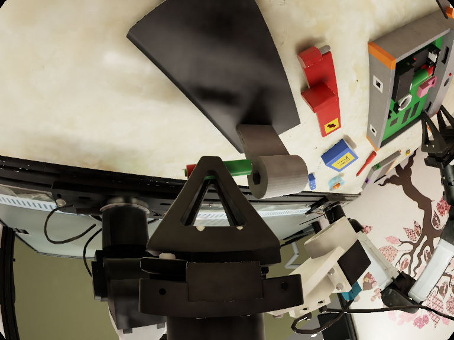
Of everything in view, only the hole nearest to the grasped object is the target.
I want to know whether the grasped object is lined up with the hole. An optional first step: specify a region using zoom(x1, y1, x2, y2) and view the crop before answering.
zoom(190, 120, 290, 220)
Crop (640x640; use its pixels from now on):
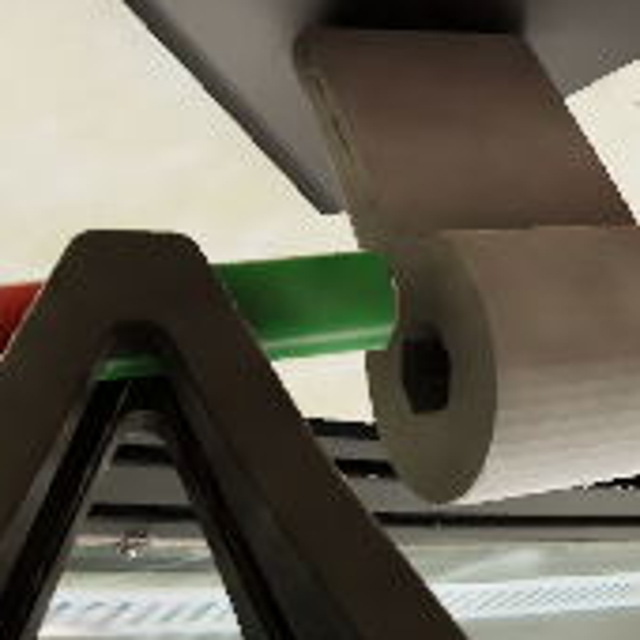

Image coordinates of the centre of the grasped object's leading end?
[380, 298]

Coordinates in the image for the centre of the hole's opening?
[424, 370]

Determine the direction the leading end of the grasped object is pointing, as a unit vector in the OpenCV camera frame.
[0.97, -0.10, 0.24]

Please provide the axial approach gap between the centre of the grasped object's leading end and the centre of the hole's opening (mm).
5.6

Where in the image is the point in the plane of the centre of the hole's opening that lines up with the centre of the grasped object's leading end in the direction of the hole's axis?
[418, 295]

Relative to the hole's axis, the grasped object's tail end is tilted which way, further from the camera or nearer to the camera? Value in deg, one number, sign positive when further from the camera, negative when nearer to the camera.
6

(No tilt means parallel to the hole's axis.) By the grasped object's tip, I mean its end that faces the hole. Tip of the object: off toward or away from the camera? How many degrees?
Toward, 6°

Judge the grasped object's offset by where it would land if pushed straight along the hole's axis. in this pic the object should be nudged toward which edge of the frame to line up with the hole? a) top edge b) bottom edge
b

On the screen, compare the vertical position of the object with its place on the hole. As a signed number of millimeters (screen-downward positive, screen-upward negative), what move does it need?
+9.6 mm

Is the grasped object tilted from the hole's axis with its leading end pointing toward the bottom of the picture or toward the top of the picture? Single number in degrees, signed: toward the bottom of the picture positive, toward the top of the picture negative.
-1
